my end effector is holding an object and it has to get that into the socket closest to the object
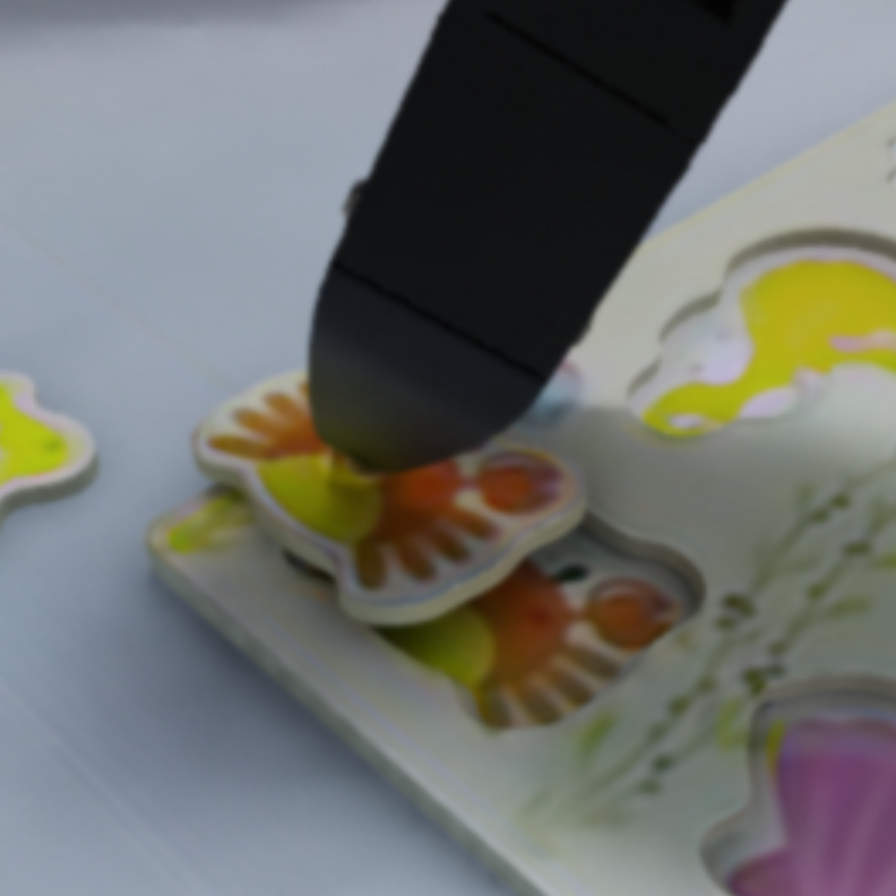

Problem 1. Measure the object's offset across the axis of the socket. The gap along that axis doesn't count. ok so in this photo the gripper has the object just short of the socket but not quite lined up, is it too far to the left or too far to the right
too far to the left
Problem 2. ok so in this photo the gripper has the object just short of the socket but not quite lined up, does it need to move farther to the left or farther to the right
farther to the right
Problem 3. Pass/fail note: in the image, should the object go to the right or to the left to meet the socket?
To the right
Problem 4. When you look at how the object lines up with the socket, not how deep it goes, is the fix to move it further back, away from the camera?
No
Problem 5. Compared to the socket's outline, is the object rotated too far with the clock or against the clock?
with
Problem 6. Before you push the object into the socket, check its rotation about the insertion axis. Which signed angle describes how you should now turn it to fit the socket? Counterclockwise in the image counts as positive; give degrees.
+2°
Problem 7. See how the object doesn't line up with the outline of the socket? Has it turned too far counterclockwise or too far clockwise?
clockwise
